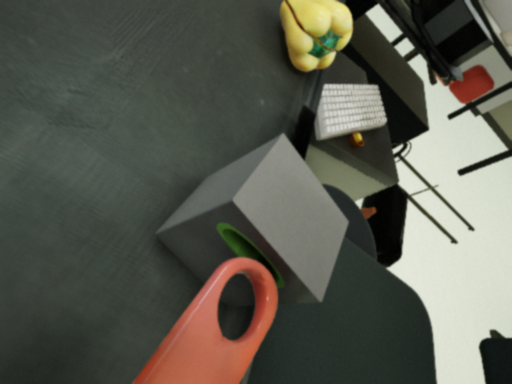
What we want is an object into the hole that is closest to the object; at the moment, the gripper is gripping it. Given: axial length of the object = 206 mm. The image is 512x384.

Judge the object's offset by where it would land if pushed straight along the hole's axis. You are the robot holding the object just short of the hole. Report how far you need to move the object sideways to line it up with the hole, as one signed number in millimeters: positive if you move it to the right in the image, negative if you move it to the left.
-4.6 mm

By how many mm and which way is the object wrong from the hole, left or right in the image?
4.6 mm right

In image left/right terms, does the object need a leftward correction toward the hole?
Yes

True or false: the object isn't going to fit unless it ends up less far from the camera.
False

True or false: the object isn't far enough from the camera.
True

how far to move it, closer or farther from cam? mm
farther, 2.3 mm
